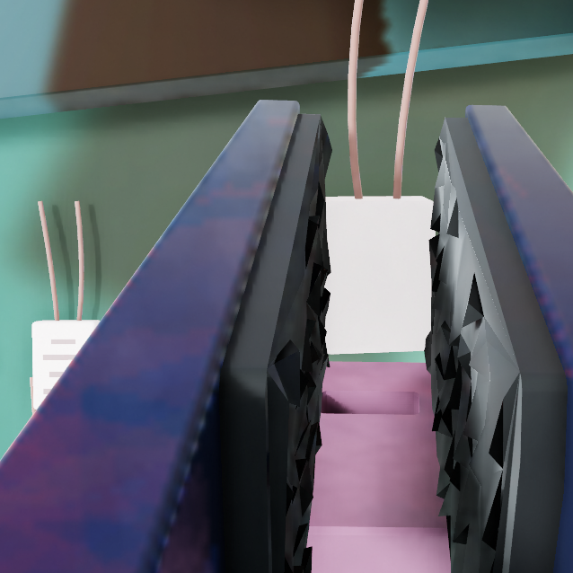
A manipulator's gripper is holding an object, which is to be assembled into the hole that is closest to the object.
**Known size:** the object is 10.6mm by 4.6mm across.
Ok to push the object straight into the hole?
No. Tilt the object's rear end 11 deg toward the viewer, pivoting on its leading end. Roll it 12 deg clockwise, as seen from its rear end. Move the object 0.5 mm to the left and 12.8 mm away from the viewer. Then slide it straight in.
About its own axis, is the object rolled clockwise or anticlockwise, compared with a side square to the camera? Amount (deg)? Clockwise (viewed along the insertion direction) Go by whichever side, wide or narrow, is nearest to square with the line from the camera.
11 deg anticlockwise
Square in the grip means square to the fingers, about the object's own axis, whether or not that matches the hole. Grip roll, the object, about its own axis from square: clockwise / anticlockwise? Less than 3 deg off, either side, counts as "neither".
anticlockwise
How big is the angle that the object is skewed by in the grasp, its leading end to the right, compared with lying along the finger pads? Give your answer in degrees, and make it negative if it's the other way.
0
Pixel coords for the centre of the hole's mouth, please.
(369, 402)
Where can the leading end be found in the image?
(374, 347)
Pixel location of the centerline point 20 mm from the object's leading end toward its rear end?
(378, 140)
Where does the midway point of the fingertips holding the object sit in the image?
(379, 246)
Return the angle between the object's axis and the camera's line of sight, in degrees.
75
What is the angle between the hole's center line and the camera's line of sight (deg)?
61
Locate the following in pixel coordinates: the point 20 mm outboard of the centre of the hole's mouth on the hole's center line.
(369, 237)
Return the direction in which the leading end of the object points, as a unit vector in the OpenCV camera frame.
[-0.02, 0.97, 0.22]
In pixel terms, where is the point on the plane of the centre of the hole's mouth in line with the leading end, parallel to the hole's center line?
(374, 462)
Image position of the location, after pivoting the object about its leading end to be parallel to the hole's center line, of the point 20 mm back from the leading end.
(375, 146)
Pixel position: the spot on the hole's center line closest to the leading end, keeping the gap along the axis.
(369, 296)
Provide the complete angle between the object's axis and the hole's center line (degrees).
11
